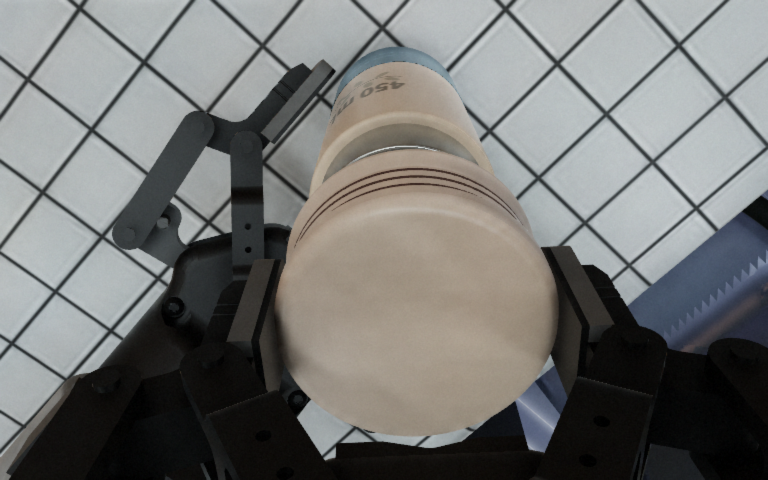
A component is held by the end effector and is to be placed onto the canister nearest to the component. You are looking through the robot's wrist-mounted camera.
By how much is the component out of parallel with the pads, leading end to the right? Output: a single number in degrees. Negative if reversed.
0
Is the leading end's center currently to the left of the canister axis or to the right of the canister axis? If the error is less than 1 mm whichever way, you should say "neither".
neither
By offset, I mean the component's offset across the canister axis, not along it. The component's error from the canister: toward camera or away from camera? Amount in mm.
Toward camera, 4.5 mm.
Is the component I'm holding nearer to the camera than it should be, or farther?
It's nearer than it should be.
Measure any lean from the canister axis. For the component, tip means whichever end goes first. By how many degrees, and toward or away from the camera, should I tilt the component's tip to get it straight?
3 degrees, away from the camera.
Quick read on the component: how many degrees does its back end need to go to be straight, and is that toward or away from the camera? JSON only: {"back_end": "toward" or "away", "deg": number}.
{"back_end": "toward", "deg": 3}
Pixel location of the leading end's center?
(410, 265)
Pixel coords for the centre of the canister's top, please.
(405, 234)
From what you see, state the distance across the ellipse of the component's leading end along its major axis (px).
248 px
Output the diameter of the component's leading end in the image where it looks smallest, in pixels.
216 px
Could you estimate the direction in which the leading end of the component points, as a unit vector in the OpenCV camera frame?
[-0.02, -0.45, 0.89]
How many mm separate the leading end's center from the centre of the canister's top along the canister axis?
31.8 mm
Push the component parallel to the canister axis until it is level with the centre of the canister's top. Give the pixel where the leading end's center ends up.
(407, 220)
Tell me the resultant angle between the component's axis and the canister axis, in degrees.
3°
